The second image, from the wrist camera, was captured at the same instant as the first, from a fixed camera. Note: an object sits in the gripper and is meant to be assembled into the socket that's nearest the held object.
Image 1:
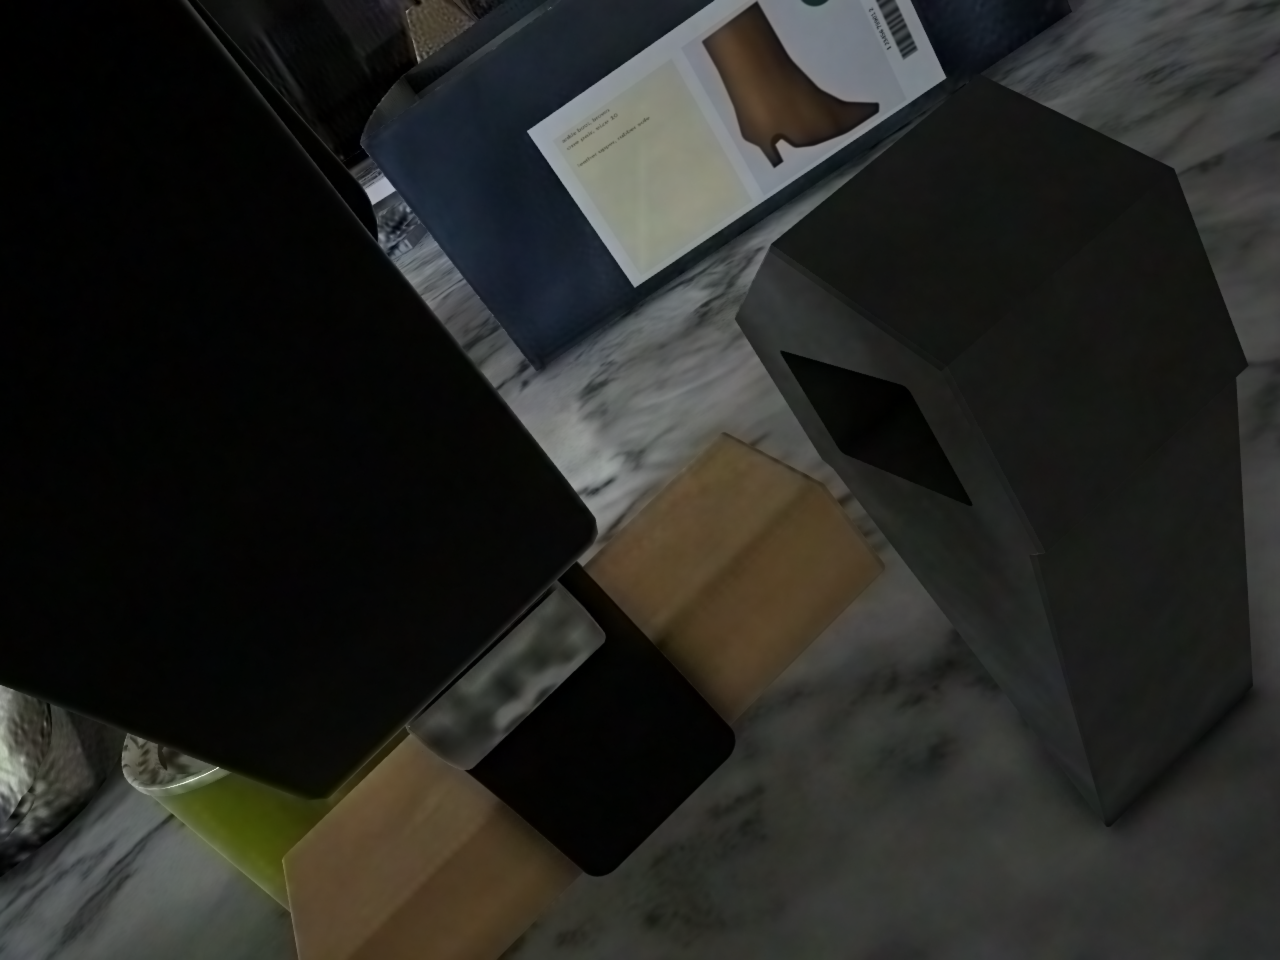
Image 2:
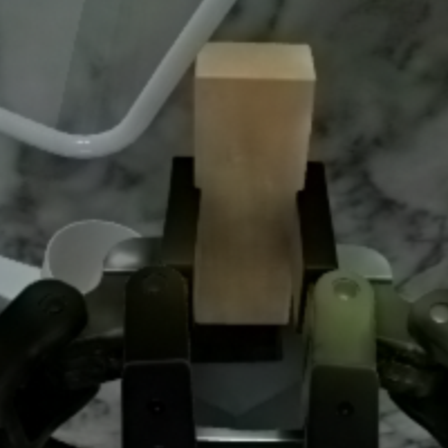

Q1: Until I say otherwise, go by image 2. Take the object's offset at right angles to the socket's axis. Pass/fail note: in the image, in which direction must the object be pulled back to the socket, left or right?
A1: Left

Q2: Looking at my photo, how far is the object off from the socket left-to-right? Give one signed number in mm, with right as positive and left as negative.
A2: +2.2 mm

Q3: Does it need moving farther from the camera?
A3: No.

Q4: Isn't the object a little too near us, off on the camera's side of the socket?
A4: No

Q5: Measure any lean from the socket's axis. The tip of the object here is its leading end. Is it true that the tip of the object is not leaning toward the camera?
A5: No

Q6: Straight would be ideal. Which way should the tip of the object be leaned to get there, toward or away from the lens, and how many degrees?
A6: Away from the lens, 5°
